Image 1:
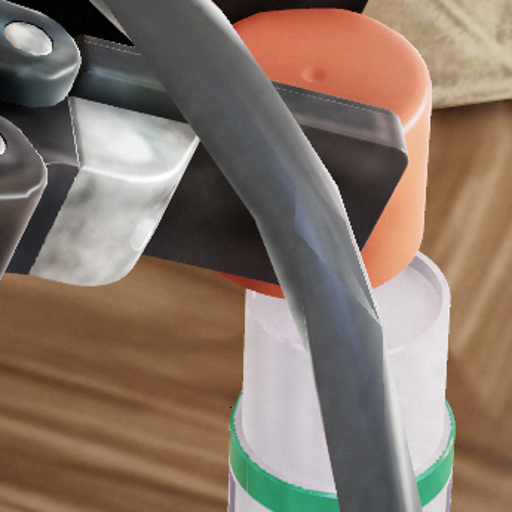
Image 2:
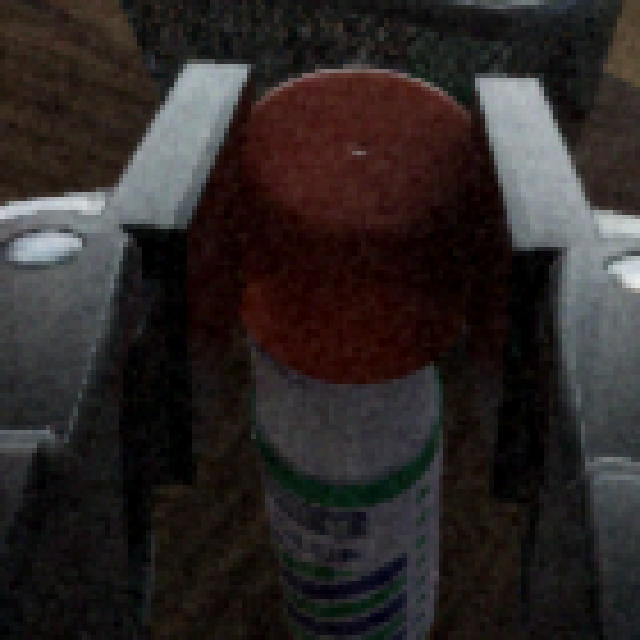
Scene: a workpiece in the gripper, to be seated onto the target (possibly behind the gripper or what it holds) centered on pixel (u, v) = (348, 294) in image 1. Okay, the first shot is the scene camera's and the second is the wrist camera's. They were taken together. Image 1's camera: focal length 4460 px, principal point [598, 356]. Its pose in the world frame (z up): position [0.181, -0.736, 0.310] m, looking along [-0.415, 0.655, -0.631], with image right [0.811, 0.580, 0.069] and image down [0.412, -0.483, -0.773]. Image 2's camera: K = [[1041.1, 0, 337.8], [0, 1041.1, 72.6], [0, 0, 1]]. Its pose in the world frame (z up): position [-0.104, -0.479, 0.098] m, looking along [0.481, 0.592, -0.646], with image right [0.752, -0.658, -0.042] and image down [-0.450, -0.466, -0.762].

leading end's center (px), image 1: [305, 224]
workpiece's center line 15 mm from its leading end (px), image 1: [311, 120]
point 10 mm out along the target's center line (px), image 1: [351, 224]
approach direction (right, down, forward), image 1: [-0.07, 0.77, 0.63]
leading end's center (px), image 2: [353, 283]
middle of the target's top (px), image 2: [340, 309]
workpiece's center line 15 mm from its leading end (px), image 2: [357, 190]
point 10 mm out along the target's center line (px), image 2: [337, 257]
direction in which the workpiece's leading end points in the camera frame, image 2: [-0.02, 0.76, 0.65]
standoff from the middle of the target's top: 12 mm
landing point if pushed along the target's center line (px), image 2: [357, 348]
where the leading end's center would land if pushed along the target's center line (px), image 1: [302, 309]
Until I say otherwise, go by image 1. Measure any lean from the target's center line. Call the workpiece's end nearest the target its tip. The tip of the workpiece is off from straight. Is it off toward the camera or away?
away
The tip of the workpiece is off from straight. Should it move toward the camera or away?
toward
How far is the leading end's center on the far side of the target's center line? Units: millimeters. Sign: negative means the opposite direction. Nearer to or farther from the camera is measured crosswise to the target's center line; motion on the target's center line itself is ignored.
-3
